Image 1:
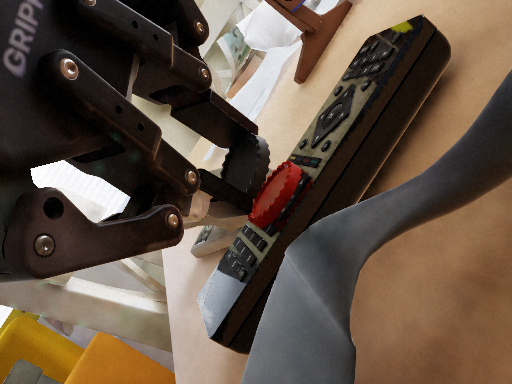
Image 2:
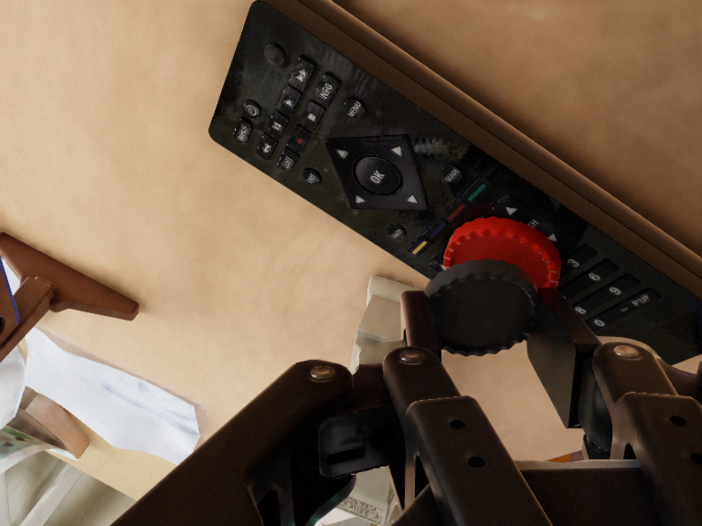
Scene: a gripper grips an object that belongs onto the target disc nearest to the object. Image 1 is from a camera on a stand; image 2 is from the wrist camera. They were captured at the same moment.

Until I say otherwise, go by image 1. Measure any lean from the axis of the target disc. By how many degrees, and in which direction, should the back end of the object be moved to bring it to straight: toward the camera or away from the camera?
18°, away from the camera
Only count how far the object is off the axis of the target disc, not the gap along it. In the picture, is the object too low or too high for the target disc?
It's too high in the picture.
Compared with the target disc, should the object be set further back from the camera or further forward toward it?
Further forward
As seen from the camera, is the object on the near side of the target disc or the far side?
far
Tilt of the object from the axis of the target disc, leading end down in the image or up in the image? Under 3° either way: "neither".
up
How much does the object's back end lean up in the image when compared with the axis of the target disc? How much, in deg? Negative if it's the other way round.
-13
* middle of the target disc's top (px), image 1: (268, 190)
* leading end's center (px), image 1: (249, 171)
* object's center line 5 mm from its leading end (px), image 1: (240, 168)
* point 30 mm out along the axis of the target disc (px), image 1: (213, 153)
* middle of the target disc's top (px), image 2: (498, 272)
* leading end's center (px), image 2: (477, 301)
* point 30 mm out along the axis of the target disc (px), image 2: (474, 356)
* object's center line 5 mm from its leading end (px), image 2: (479, 314)
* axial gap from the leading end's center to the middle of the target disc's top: 11.5 mm
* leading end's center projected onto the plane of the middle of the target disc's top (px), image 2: (486, 272)
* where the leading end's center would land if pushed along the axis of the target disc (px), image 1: (269, 185)
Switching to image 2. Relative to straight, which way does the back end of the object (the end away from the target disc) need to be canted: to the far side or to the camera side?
Far side
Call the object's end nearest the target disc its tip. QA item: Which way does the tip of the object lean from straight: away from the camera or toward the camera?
The tip leans 9° away from the camera.
